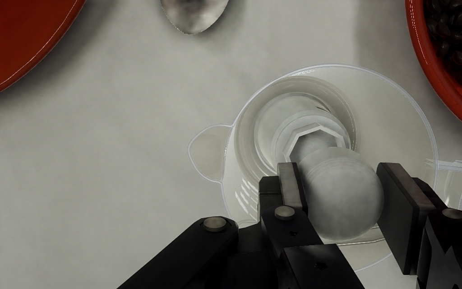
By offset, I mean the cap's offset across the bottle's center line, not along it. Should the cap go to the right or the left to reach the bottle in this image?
The left
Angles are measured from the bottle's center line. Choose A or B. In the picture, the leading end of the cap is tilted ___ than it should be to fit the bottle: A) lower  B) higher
A
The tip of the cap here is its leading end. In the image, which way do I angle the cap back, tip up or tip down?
Tip up
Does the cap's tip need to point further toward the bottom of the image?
No
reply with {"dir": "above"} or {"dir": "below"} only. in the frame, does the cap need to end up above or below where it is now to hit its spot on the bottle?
{"dir": "above"}
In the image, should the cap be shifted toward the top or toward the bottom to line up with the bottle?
Toward the top
